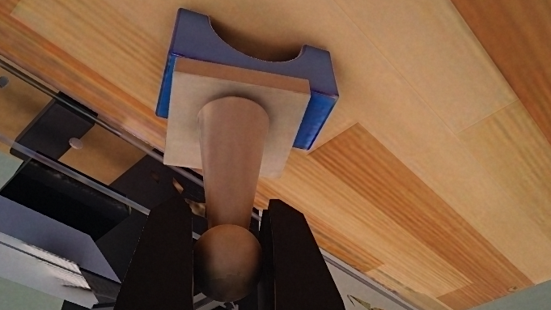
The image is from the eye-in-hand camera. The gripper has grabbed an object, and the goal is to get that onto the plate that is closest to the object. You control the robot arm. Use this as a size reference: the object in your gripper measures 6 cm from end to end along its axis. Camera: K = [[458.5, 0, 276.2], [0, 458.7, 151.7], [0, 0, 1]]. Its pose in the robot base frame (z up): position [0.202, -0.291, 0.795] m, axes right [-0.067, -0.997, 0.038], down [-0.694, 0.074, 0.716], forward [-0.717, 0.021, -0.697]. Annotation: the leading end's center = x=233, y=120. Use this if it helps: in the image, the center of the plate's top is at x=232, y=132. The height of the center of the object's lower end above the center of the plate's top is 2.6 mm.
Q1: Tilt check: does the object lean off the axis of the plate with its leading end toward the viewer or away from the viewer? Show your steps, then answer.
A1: Leading end at x=233, y=120
50 mm back along its center line: x=227, y=261
If it were straight, that would be at x=227, y=249
The difference has a component of 13.4 px away from the viewer
At about 2.04 px/mm, that's 13.4 / 2.04 = 6.6 mm
Its back end leans asin(6.6 / 50) = 8° that way, so its leading end points toward the viewer
=> toward
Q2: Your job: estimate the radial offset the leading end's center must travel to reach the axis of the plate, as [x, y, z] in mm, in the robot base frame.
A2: [-8.0, 1.4, 0.0]
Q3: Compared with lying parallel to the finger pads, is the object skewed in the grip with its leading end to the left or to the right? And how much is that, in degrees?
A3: right, 3 degrees
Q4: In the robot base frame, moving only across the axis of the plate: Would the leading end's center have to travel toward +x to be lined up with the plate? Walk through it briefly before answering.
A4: Move to the right ≈ -0.1 mm, along [-0.16, -0.99, 0.00]
Move away from the viewer ≈ 8.1 mm, along [-0.99, 0.16, 0.00]
x: -0.1 × -0.16 + 8.1 × -0.99 = -8.0 mm
=> no
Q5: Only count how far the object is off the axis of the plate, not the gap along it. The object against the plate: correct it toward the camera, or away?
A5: away
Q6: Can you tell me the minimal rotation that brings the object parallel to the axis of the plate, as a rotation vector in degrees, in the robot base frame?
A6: [1, 7, 0]
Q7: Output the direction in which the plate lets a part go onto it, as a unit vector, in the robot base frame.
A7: [0.00, 0.00, -1.00]
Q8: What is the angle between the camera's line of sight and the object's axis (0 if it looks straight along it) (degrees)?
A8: 49 degrees
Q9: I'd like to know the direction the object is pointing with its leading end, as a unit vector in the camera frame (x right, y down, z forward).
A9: [-0.02, -0.80, 0.60]
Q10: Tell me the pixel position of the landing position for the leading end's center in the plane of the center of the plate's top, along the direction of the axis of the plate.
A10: x=233, y=115
